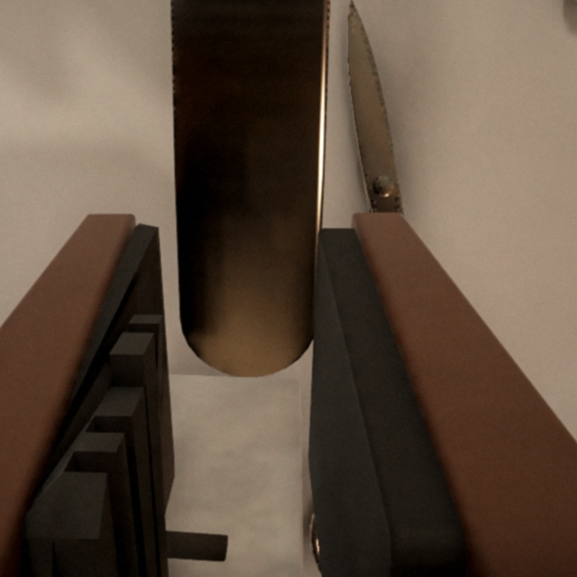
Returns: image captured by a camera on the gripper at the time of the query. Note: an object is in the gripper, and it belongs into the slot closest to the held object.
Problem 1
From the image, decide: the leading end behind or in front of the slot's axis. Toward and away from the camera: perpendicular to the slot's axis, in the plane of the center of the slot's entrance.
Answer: behind
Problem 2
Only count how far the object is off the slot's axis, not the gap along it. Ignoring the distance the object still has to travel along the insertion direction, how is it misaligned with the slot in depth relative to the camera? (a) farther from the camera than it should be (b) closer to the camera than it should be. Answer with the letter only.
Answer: a
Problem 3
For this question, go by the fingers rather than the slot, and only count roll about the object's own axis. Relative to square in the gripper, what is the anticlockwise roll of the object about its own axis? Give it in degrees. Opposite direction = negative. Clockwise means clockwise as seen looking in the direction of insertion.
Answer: -1
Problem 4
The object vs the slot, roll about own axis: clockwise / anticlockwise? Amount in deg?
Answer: 2 degrees anticlockwise
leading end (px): [248, 371]
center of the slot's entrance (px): [158, 543]
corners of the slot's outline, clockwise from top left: [95, 526], [229, 534], [225, 562], [86, 553]
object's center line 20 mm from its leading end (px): [249, 170]
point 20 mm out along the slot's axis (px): [147, 379]
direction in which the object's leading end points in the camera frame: [0.01, 0.90, 0.43]
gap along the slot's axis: 18.7 mm
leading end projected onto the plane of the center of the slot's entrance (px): [247, 520]
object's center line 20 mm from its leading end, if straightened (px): [248, 169]
